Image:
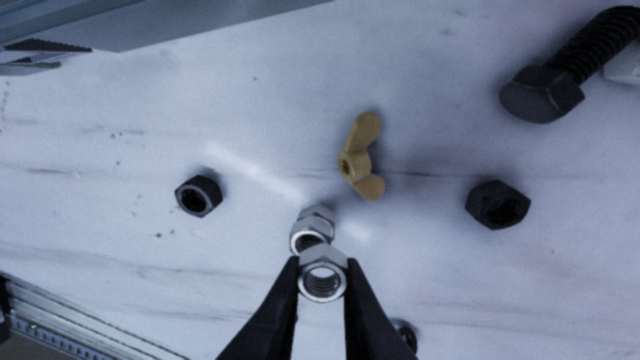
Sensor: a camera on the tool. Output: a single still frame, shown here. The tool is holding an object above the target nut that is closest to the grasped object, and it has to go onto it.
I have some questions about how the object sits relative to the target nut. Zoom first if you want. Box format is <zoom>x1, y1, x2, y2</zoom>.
<zoom>260, 180, 400, 320</zoom>
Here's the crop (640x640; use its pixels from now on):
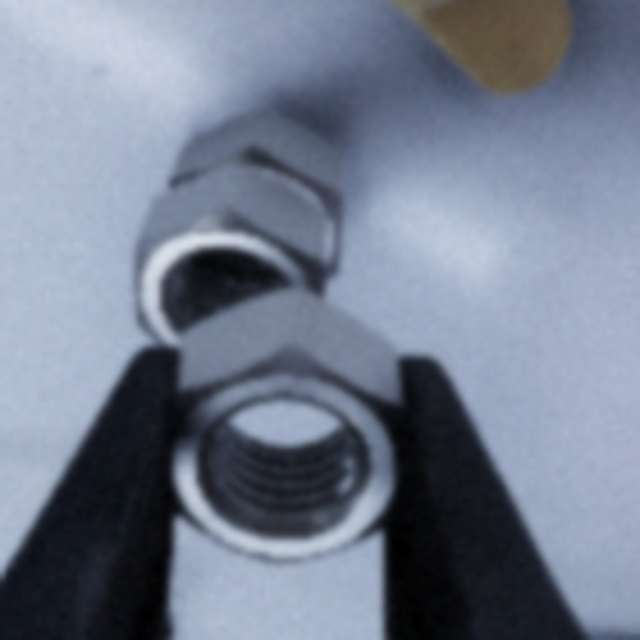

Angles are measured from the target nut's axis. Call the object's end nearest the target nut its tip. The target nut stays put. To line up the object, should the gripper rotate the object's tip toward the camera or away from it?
Rotate the tip 8° toward the camera.

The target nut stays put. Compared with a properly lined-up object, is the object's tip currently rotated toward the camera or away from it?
The tip is rotated 8° away from the camera.

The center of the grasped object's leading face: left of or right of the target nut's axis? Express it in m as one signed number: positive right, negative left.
0.0086

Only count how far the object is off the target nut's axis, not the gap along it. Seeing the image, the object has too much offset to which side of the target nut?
The right
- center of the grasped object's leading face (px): x=286, y=385
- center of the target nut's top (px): x=225, y=303
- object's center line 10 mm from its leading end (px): x=284, y=453
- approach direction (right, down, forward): [0.12, -0.40, 0.91]
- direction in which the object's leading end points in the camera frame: [0.03, -0.29, 0.96]
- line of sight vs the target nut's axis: 43°
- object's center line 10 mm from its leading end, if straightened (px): x=275, y=462
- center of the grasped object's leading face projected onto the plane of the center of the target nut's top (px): x=296, y=306
